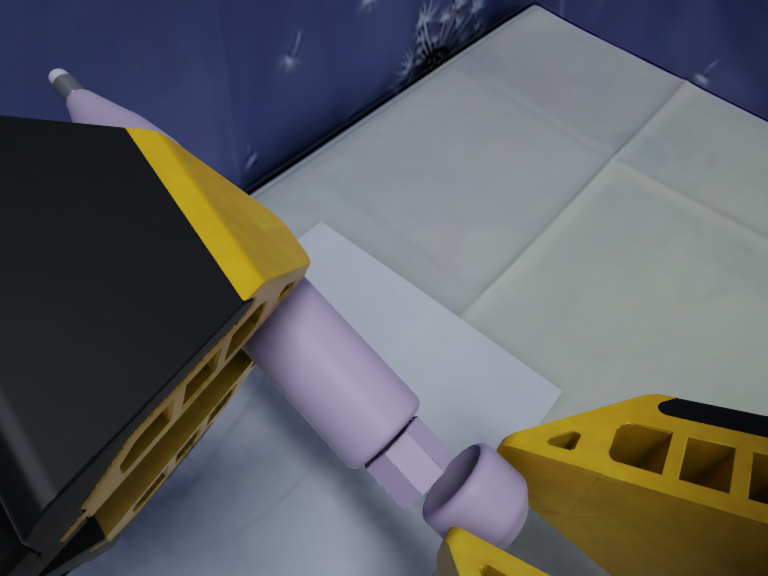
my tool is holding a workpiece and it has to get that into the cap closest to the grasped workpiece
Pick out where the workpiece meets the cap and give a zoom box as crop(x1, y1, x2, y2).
crop(180, 196, 560, 576)
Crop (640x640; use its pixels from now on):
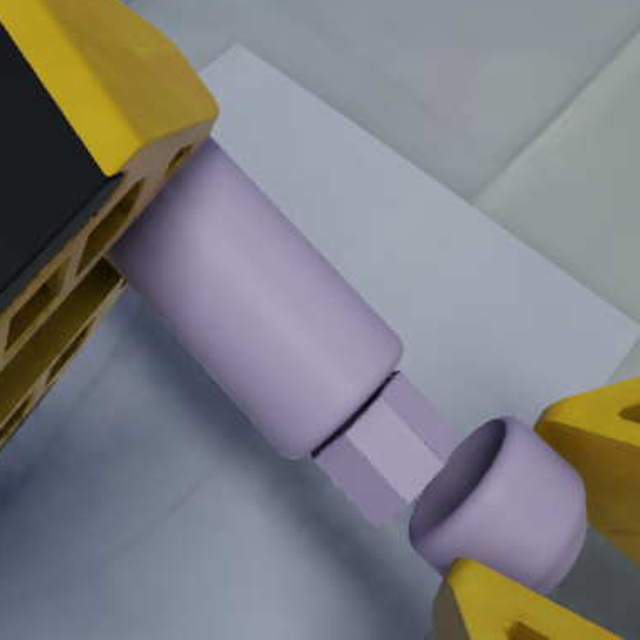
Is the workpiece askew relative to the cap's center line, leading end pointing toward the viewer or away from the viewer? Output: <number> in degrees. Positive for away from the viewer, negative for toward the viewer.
-2
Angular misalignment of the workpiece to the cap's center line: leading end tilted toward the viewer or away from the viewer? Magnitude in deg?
Toward, 2°
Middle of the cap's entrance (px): (458, 474)
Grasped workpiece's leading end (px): (414, 478)
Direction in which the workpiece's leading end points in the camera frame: [0.69, 0.72, -0.12]
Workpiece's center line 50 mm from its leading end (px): (160, 201)
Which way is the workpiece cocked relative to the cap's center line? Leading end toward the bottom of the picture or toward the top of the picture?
Down
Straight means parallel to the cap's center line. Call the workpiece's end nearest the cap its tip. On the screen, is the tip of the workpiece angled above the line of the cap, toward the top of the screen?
No
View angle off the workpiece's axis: 78°
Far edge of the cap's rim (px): (443, 462)
